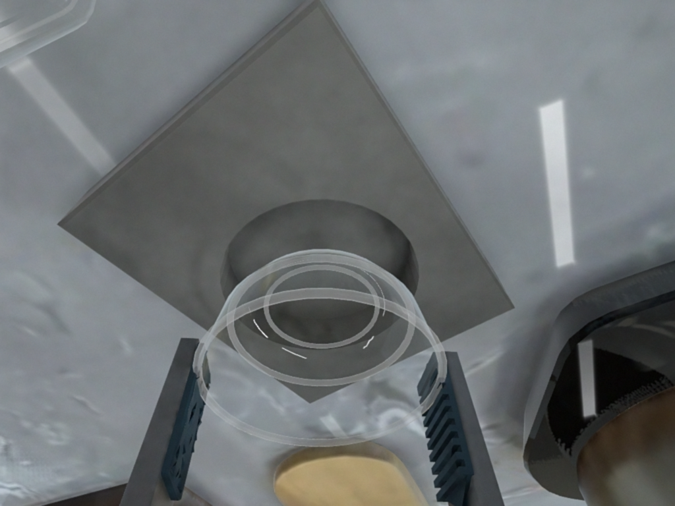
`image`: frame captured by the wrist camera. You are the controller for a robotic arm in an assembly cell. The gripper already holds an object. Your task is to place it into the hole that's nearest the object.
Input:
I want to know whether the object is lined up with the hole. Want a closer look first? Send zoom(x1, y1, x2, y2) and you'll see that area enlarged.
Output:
zoom(100, 60, 500, 460)
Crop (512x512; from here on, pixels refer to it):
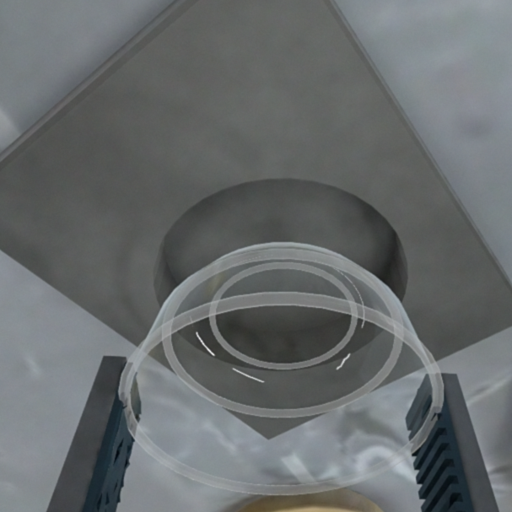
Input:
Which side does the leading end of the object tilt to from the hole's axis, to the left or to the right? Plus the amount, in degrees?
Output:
right, 1°
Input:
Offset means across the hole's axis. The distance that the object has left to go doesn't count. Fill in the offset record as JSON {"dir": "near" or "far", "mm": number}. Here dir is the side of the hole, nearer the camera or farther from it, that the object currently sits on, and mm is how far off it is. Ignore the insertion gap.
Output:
{"dir": "far", "mm": 9.4}
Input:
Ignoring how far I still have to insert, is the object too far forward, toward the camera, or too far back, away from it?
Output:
It's too far back.
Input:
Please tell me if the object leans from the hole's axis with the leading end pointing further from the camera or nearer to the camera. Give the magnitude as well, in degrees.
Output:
0°
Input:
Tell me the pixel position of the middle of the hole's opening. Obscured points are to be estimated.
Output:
(282, 288)
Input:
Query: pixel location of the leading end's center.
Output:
(283, 316)
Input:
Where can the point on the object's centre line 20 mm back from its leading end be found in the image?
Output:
(283, 366)
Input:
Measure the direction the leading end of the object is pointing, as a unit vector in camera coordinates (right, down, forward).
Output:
[-0.02, -0.61, 0.79]
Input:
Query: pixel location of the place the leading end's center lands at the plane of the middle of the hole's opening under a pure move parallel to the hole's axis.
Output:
(283, 311)
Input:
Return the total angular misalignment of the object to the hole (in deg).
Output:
1°
